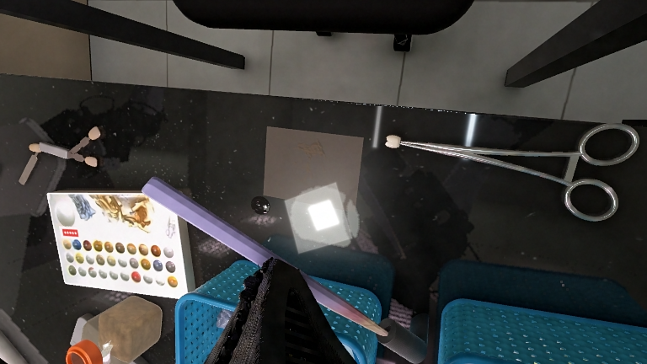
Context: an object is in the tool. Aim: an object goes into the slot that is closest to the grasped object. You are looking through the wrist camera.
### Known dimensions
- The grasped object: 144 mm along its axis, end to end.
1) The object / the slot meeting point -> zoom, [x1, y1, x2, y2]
[330, 264, 430, 364]
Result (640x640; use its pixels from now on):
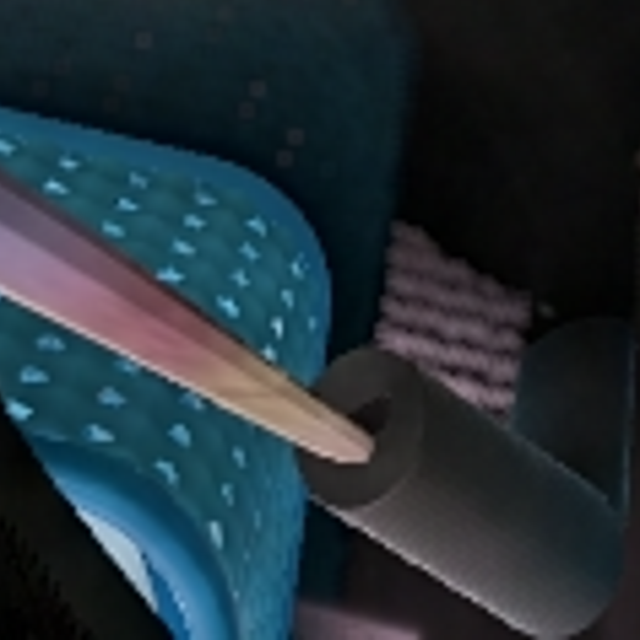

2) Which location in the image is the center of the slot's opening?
x=358, y=426

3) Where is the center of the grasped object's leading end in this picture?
x=363, y=457

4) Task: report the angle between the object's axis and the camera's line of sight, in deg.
43

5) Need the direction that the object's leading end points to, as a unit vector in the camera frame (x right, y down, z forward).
[0.70, 0.58, 0.42]

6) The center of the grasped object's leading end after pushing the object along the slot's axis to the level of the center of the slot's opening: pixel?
x=374, y=464

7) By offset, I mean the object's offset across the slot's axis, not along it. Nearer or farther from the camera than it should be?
nearer

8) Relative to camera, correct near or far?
Far

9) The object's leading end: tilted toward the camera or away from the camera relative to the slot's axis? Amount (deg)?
0 deg

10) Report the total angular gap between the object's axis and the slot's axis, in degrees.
1
